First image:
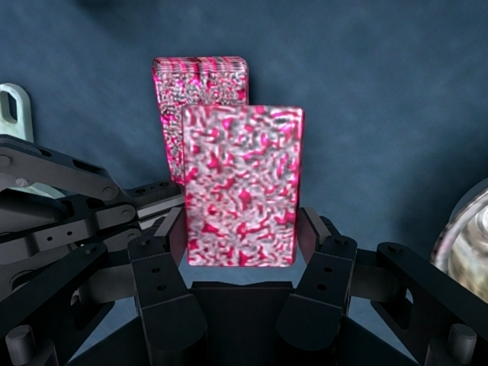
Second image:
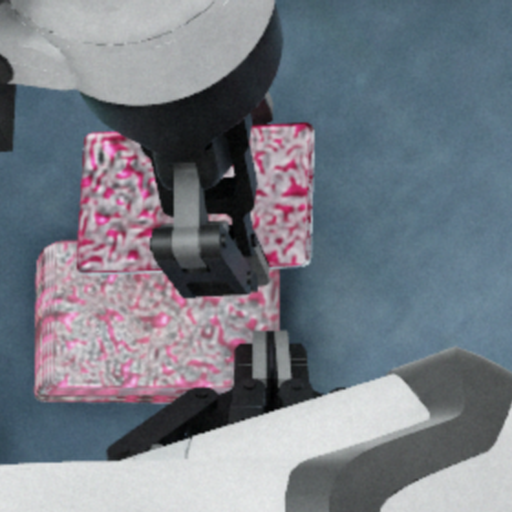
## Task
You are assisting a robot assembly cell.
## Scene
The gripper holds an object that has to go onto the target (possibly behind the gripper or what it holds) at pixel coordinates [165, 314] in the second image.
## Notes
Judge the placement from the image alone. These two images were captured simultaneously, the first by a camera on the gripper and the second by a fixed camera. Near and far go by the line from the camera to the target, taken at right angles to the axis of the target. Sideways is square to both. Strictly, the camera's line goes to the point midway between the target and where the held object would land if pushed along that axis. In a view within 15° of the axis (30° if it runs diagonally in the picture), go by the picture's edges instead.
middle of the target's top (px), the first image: (205, 139)
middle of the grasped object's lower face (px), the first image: (244, 191)
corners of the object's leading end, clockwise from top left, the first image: (185, 106), (305, 107), (295, 263), (193, 263)
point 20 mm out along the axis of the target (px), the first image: (196, 150)
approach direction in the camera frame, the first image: [0.15, -0.47, 0.87]
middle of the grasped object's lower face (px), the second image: (199, 199)
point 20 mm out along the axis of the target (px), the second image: (165, 301)
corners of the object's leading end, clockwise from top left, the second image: (89, 134), (315, 123), (311, 265), (82, 276)
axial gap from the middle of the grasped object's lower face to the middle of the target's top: 46 mm
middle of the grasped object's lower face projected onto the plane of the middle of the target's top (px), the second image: (196, 231)
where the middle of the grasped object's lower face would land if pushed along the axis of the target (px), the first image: (254, 157)

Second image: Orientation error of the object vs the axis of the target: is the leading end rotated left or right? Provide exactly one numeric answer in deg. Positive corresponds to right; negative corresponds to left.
12.1

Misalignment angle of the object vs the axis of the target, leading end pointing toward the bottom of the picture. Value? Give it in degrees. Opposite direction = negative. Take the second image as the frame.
8.7

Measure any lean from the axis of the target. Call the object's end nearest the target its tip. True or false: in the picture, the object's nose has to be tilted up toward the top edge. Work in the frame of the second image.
True

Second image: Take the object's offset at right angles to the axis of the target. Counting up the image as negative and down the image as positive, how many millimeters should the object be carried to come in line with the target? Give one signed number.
+34 mm

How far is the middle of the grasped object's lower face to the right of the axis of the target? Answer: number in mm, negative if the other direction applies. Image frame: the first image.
35

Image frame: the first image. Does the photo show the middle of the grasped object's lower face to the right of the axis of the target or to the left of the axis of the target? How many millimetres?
right, 35 mm
